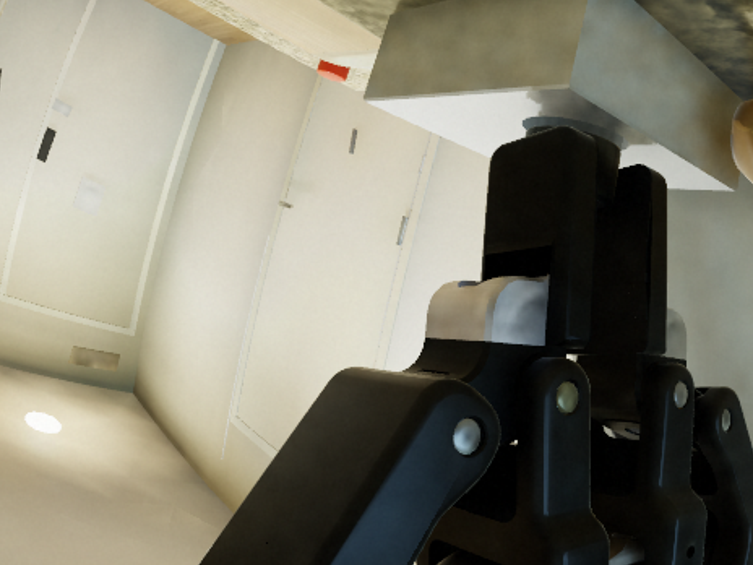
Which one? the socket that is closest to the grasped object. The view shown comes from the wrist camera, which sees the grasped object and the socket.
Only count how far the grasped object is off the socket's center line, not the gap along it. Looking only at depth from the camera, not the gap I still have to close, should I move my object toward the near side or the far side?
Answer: Toward the far side.
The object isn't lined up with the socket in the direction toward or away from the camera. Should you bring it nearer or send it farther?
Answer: Farther
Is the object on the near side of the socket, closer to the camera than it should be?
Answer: Yes
